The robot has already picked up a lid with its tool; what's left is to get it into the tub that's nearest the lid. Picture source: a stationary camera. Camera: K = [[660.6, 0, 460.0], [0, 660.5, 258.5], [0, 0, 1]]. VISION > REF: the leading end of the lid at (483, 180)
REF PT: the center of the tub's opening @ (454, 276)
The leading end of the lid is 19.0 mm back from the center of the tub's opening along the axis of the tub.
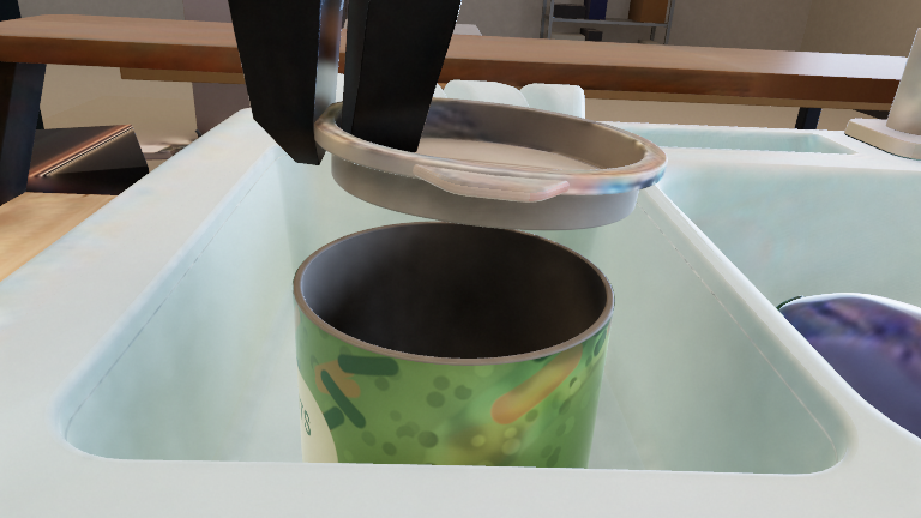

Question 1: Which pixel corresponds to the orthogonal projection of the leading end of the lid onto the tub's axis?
(459, 184)

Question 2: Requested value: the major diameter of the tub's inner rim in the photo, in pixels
304 px

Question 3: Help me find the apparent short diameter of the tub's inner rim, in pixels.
134 px

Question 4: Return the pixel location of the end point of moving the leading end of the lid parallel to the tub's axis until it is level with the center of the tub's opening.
(477, 270)

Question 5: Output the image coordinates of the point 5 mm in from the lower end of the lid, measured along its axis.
(487, 155)

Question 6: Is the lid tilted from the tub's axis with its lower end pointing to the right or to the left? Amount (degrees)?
Left, 3°

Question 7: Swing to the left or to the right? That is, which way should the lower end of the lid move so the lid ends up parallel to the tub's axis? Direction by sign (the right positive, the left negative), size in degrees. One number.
3

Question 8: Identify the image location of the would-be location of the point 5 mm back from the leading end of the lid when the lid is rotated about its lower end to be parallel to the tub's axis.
(485, 155)

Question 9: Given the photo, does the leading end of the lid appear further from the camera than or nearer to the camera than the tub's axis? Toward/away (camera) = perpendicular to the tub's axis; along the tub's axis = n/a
Further

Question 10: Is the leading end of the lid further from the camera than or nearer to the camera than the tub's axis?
Further

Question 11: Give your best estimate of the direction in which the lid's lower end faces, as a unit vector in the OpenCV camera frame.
[-0.11, 0.92, 0.38]

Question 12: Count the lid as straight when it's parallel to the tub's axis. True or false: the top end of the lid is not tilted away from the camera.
False
